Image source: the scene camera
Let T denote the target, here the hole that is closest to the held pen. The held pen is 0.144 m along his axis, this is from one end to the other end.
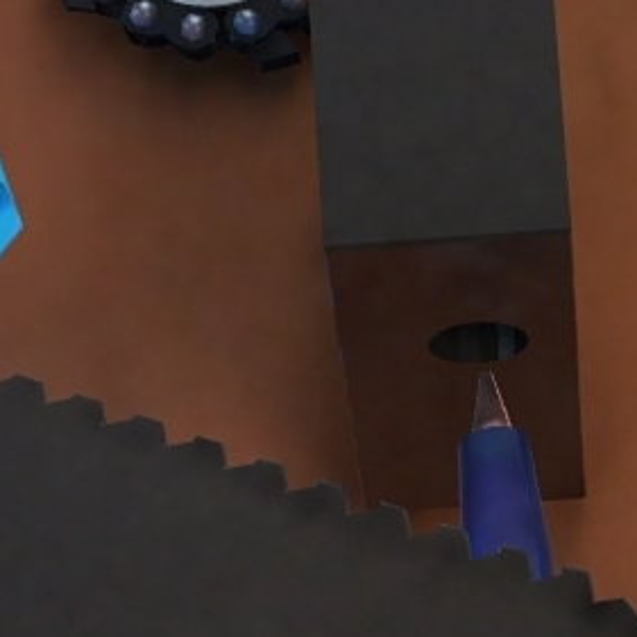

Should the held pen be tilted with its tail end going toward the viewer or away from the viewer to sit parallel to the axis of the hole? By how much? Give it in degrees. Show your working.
Leading end at [485, 373]
10 mm back along its center line: [496, 459]
If it were straight, that would be at [491, 463]
The difference has a component of 3.2 px toward the viewer
At about 3.65 px/mm, that's 3.2 / 3.65 = 0.9 mm
Its tail end leans asin(0.9 / 10) = 5° that way, so its leading end points away from the viewer
=> Away, 5 deg
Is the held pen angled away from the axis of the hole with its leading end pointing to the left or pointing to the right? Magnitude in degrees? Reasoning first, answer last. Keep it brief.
Leading end at [485, 373]
10 mm back along its center line: [496, 459]
If it were straight, that would be at [491, 463]
The difference has a component of 4.9 px to the right
At about 9.75 px/mm, that's 4.9 / 9.75 = 0.5 mm
Its tail end leans asin(0.5 / 10) = 3° that way, so its leading end points to the left
=> Left, 3 deg
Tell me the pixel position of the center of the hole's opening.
[478, 342]
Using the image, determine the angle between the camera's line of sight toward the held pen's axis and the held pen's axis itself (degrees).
62 deg
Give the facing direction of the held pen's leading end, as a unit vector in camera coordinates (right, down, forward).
[-0.13, -0.87, 0.47]
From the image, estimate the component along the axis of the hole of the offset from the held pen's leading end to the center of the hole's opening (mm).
3.5 mm
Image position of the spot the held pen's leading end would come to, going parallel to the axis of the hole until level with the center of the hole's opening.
[483, 342]
